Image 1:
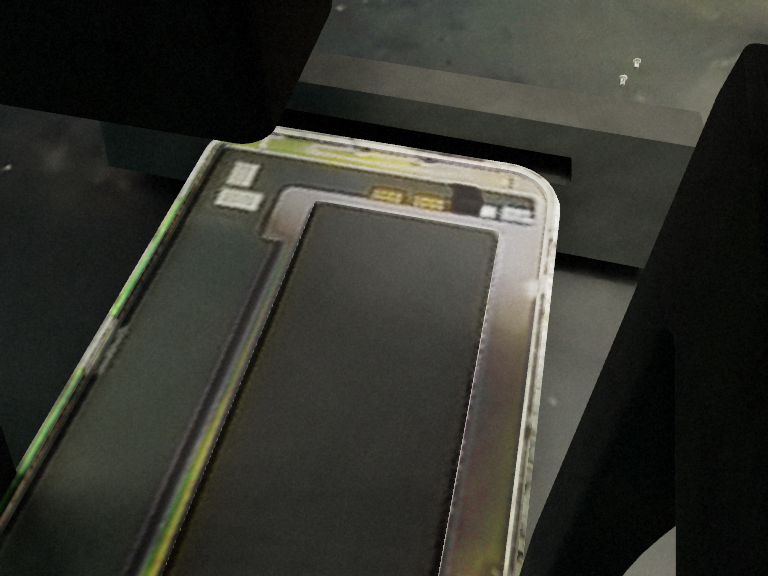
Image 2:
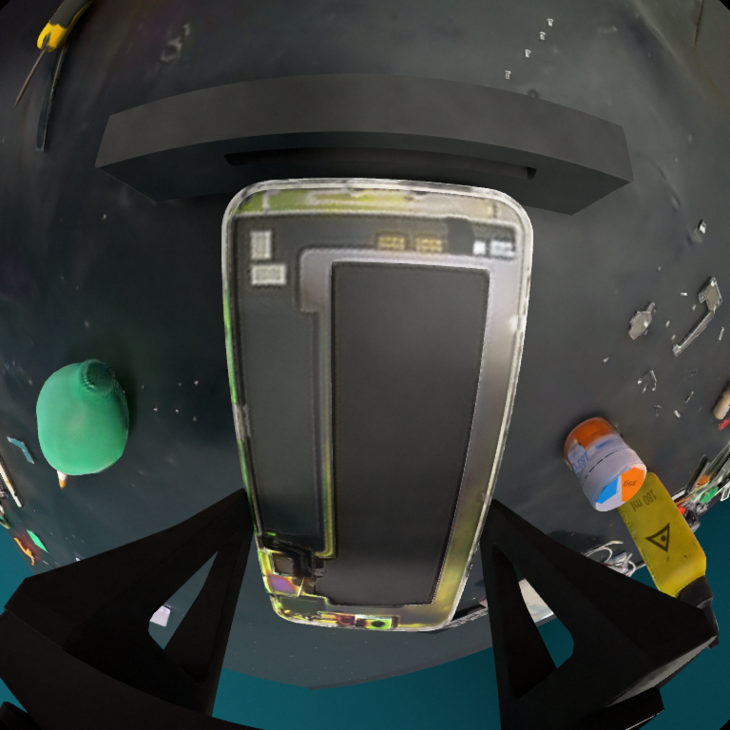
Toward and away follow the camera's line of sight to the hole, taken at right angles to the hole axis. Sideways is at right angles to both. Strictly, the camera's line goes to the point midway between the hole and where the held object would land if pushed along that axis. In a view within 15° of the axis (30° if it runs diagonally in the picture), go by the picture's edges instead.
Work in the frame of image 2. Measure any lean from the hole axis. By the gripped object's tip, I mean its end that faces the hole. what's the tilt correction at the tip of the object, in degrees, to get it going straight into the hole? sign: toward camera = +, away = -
-13°
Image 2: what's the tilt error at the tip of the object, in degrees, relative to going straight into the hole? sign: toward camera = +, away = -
+13°
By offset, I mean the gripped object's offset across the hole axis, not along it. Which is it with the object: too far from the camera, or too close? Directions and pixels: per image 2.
Too close to the camera, 3.0 mm.
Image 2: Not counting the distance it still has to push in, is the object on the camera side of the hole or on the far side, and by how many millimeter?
On the camera side, 3.0 mm.
